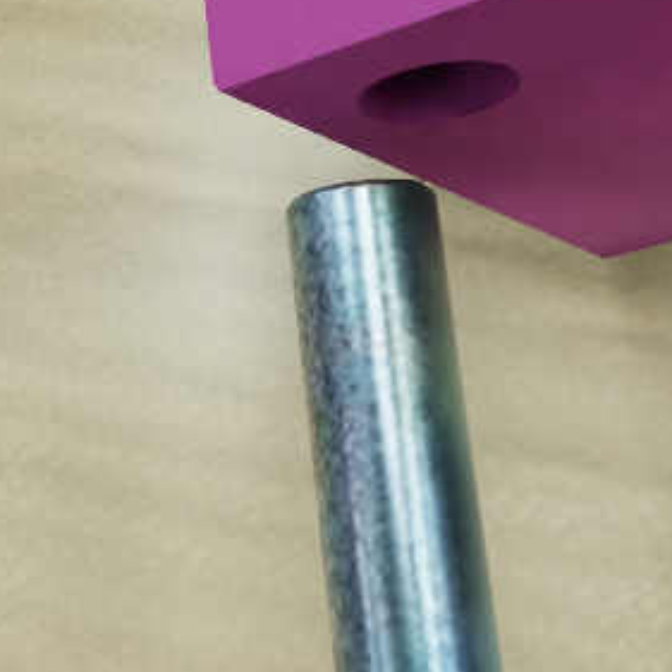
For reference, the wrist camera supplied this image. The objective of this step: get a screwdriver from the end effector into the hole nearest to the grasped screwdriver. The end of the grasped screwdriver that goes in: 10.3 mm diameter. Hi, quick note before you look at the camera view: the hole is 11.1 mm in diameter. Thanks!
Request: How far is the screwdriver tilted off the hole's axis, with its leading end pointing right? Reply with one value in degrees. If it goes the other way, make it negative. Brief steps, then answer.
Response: Leading end at (359, 196)
20 mm back along its center line: (397, 502)
If it were straight, that would be at (403, 500)
The difference has a component of 6.1 px left
At about 15.84 px/mm, that's 6.1 / 15.84 = 0.4 mm
Its tail end leans asin(0.4 / 20) = 1° that way, so its leading end points right
Final answer: 1
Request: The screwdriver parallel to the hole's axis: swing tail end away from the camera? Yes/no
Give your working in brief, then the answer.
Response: If it were straight, the screwdriver would be seen about 73° from end-on
It's seen about 77° from end-on
Its tail end leans 77 - 73 = 4° away from the camera, so its leading end points towards the camera
Final answer: No
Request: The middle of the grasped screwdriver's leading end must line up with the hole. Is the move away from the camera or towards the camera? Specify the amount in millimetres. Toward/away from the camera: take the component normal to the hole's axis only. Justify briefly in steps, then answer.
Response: Leading end at (359, 196), hole at (438, 93)
Gap along the axis ≈ 5.3 mm
Pushed straight in, it lands at (349, 123)
Its miss has a component of 16.2 px away from the camera
Scale that way ≈ 4.99 px/mm
Offset = 16.2 / 4.99 = 3.2 mm
Final answer: 3.2 mm towards
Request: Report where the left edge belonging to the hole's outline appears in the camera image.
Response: (356, 106)
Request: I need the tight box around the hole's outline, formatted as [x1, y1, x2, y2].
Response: [356, 60, 520, 123]
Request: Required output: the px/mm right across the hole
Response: 15.0
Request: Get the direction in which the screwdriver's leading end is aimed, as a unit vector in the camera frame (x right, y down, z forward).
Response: [-0.11, -0.94, 0.31]
